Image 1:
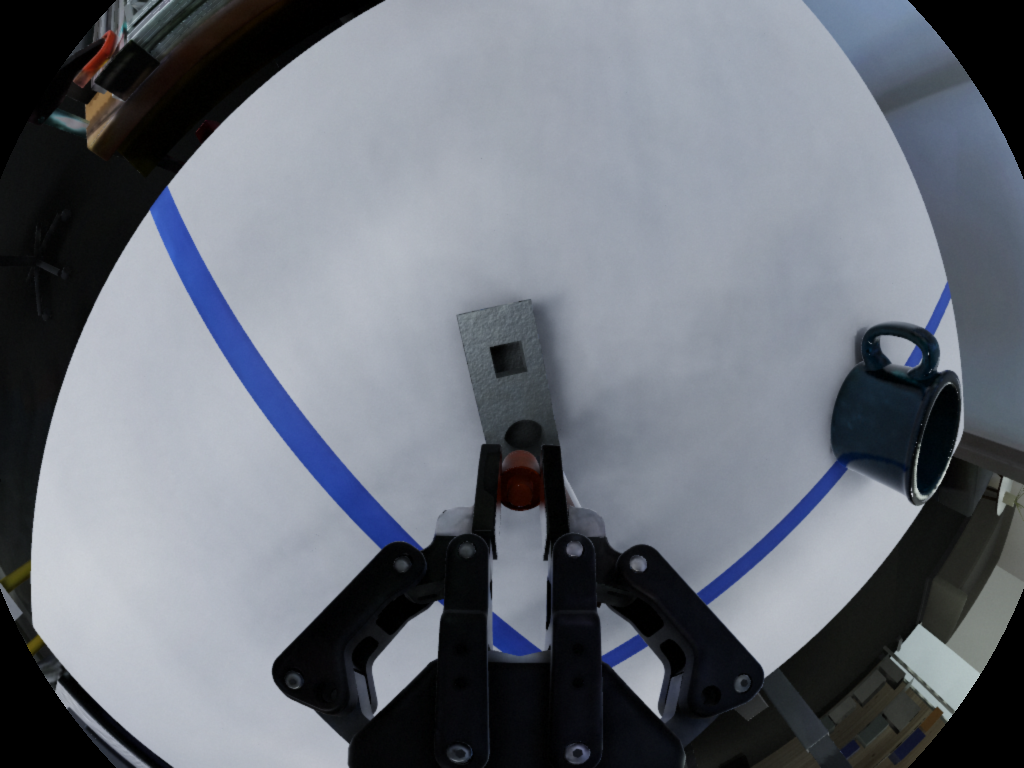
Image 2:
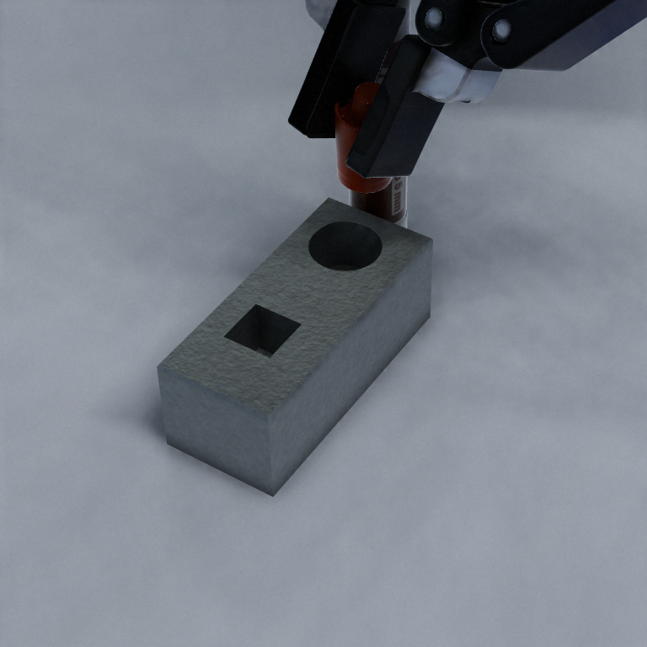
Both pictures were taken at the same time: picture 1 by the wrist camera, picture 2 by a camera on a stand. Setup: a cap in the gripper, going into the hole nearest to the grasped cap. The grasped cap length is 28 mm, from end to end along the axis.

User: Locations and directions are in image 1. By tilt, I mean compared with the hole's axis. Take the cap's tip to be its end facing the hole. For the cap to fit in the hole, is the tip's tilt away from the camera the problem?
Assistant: Yes
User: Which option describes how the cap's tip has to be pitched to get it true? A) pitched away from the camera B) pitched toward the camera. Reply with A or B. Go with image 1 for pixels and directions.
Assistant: B
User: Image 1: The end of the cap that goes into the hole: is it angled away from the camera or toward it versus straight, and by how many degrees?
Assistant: Away from the camera, 2°
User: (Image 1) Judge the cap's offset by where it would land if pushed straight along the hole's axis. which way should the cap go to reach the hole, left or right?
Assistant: right
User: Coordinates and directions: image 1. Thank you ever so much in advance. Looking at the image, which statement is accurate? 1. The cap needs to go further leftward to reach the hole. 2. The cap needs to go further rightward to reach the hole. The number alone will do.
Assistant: 2
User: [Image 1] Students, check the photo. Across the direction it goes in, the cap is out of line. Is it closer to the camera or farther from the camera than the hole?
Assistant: Farther
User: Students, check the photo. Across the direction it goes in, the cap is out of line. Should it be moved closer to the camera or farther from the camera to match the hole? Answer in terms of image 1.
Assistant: Closer
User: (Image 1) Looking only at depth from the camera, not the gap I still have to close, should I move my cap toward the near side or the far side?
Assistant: Toward the near side.
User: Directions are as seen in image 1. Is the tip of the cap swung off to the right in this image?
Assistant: Yes.
